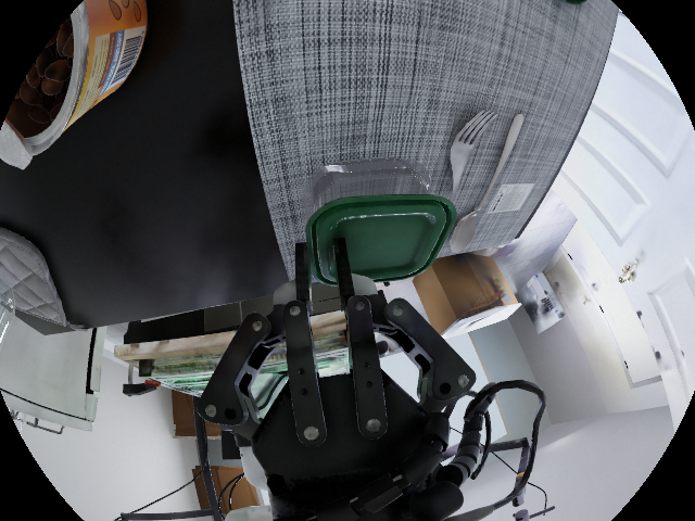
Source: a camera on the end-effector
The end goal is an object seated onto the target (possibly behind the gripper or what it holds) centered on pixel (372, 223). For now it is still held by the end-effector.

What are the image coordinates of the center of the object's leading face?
(378, 243)
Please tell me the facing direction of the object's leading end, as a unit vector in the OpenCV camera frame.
[-0.13, -0.83, 0.55]
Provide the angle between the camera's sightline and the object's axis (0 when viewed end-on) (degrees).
55°
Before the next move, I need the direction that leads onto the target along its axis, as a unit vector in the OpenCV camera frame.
[-0.25, -0.79, 0.57]
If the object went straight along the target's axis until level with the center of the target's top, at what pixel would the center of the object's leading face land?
(368, 218)
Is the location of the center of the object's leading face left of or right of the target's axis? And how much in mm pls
Left, 1 mm
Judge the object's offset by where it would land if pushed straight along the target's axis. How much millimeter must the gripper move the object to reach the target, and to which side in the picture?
1 mm to the right
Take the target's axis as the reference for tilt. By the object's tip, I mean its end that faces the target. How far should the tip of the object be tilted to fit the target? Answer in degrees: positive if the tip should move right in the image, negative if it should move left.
-7°
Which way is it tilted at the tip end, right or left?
right
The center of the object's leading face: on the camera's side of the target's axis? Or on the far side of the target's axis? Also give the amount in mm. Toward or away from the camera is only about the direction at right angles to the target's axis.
Camera's side, 7 mm
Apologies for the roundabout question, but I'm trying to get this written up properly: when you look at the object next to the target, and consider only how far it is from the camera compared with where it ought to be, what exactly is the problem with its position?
It's too close to the camera
